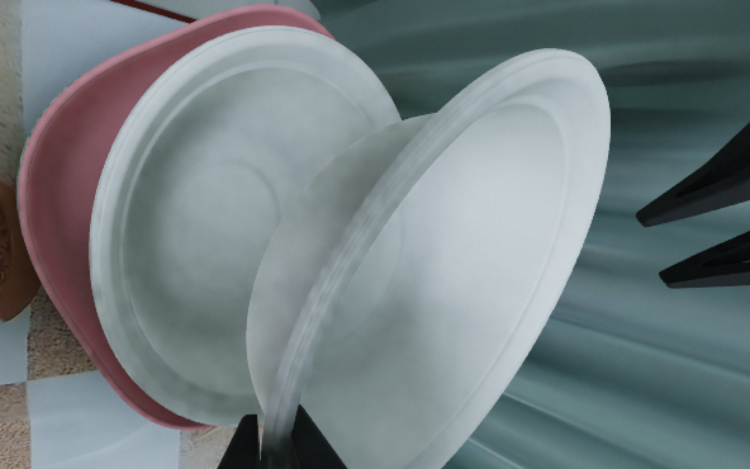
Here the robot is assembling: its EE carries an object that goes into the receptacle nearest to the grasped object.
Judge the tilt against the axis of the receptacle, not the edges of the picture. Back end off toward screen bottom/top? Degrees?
Toward screen bottom, 9°

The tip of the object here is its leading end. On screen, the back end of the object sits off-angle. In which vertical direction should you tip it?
Up

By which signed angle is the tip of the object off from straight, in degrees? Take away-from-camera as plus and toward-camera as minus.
-9°

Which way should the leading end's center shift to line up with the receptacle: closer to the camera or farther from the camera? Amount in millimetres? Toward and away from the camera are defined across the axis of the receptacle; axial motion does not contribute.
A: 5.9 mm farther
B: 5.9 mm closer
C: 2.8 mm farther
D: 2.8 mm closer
B

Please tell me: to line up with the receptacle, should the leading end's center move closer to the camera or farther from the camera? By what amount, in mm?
5.9 mm closer
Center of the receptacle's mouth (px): (292, 249)
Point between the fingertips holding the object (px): (272, 430)
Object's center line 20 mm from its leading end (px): (395, 298)
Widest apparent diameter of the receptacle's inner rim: 378 px
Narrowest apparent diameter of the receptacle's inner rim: 291 px
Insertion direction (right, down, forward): [-0.59, -0.28, 0.76]
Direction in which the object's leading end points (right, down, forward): [-0.64, -0.45, 0.63]
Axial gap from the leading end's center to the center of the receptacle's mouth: 21.7 mm
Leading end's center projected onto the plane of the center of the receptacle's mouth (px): (302, 256)
